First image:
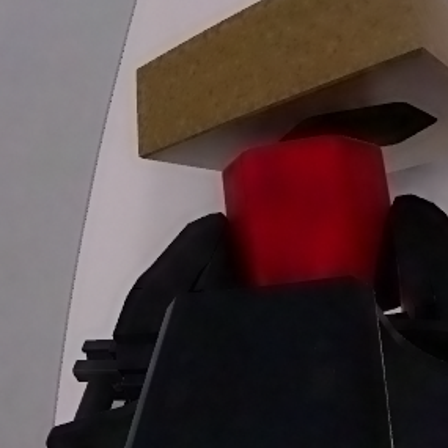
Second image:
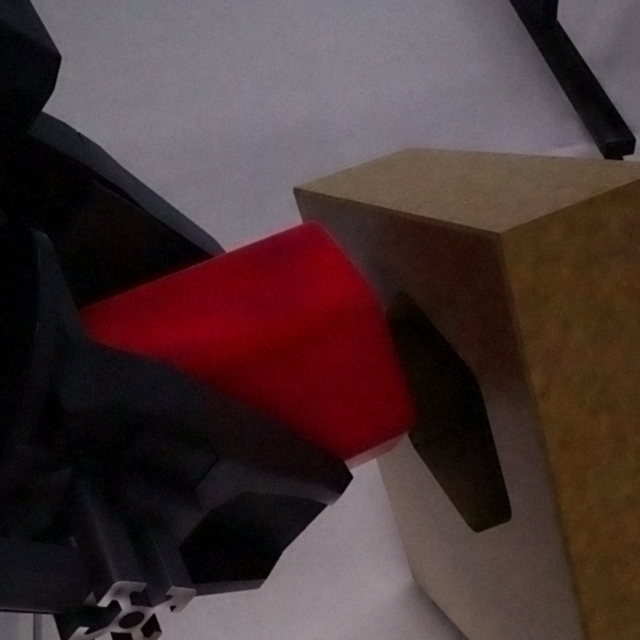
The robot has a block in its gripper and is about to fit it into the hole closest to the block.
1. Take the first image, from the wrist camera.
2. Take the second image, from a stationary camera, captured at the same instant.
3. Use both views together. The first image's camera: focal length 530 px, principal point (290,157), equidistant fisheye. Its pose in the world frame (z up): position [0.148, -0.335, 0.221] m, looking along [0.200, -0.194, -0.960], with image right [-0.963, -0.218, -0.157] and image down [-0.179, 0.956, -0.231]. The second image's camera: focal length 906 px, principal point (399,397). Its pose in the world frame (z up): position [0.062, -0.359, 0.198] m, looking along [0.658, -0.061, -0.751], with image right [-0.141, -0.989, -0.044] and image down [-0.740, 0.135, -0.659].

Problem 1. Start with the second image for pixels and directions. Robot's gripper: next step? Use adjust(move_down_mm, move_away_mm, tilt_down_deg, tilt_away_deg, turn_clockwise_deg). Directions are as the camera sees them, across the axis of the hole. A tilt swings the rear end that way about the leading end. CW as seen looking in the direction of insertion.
adjust(18.0, -3.1, -1, -1, 0)
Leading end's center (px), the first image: (300,155)
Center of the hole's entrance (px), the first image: (357,132)
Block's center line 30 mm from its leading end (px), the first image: (316,270)
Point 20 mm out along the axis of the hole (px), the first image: (368,202)
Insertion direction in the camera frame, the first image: [-0.12, -0.96, 0.25]
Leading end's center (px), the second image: (360,335)
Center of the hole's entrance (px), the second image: (439,416)
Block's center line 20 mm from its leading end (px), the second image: (254,381)
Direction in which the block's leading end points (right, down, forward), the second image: [0.88, -0.40, 0.26]
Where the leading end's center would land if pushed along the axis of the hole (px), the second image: (394,322)
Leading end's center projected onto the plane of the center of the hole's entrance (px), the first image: (297,132)
